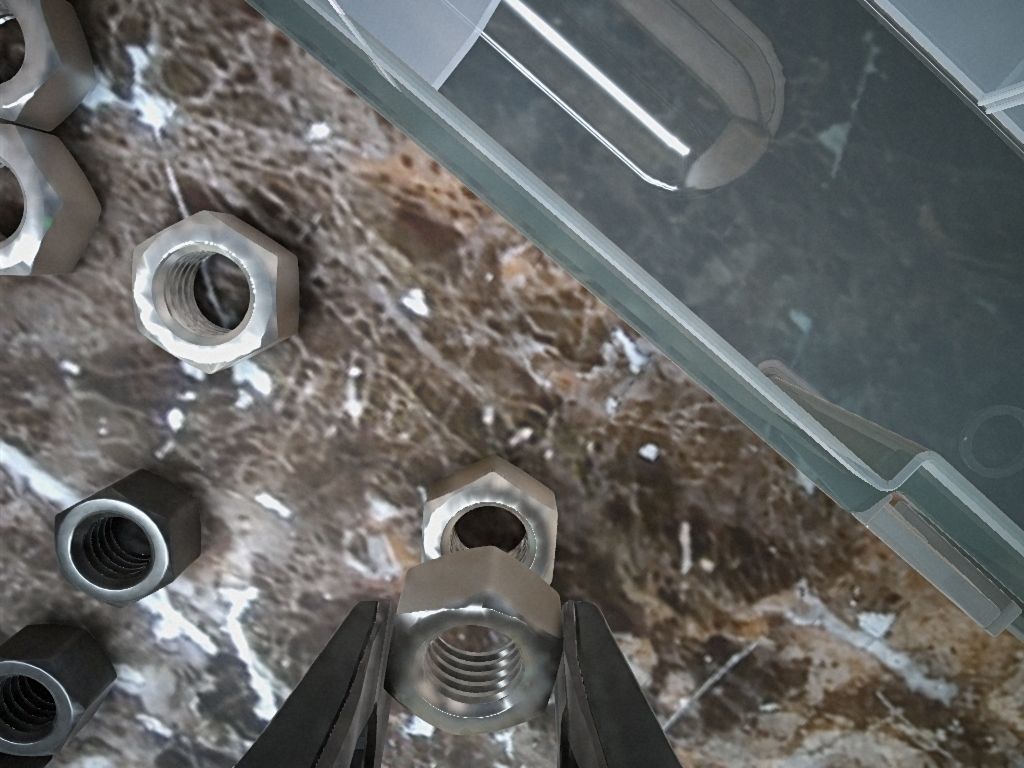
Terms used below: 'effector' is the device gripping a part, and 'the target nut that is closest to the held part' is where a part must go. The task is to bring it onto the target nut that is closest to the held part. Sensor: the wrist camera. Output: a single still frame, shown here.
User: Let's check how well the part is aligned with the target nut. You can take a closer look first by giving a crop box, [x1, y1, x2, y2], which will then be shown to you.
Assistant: [240, 390, 610, 760]
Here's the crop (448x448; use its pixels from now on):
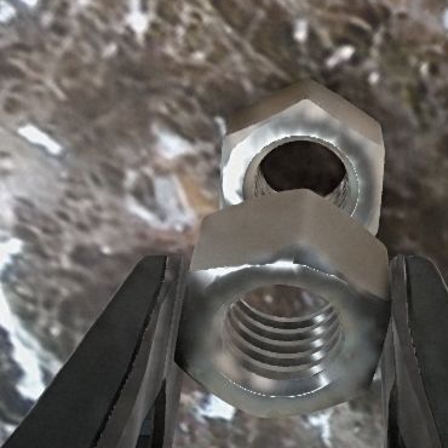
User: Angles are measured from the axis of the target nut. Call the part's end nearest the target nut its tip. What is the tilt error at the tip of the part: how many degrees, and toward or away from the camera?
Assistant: 9.9° toward the camera
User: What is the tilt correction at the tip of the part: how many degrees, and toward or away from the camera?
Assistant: 9.9° away from the camera
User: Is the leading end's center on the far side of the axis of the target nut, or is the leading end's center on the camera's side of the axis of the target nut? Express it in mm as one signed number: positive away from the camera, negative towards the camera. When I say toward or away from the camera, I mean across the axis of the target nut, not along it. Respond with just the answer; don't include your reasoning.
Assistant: 5
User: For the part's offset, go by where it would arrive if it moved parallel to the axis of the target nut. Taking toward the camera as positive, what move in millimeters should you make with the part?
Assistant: 5 mm
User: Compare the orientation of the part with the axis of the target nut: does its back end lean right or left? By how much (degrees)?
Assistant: Right, 1.2 degrees
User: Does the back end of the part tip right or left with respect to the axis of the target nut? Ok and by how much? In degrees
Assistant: Right, 1.2 degrees
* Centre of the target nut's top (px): (300, 189)
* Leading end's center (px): (286, 268)
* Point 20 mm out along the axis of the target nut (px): (293, 262)
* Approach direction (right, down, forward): [0.01, -0.19, 0.98]
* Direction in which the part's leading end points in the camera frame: [0.00, -0.36, 0.93]
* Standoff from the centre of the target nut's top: 14 mm
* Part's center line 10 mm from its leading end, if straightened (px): (281, 314)
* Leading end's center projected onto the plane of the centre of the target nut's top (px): (292, 219)
